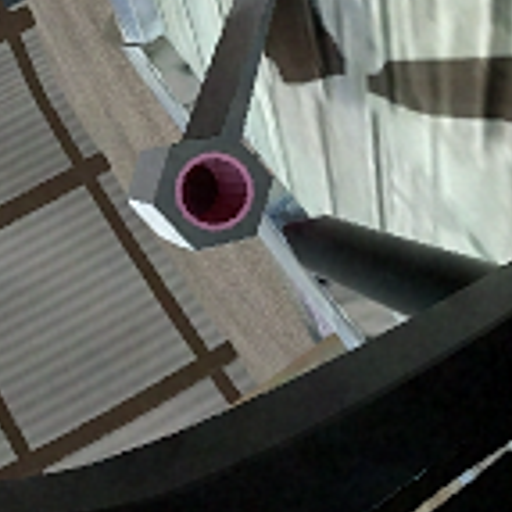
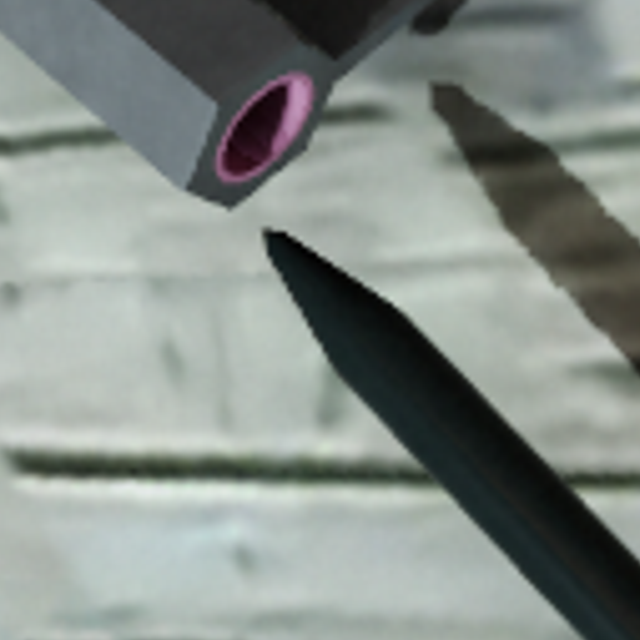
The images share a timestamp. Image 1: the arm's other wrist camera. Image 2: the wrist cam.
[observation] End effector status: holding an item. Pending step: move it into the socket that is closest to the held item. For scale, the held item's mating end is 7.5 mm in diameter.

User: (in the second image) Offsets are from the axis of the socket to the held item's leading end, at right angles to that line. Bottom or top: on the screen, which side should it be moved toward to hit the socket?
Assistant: top
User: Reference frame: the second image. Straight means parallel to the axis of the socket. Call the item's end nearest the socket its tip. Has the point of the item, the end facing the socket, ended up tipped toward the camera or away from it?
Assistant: Toward the camera
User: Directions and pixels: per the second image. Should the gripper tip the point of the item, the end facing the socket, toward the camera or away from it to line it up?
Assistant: Away from it
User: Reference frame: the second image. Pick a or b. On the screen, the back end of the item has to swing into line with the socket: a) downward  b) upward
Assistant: b
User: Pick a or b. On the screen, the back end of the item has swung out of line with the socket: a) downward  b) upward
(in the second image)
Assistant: a
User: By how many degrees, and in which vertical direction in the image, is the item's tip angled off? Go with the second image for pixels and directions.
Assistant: 5° up
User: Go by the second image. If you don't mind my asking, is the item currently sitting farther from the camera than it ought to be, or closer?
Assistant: farther
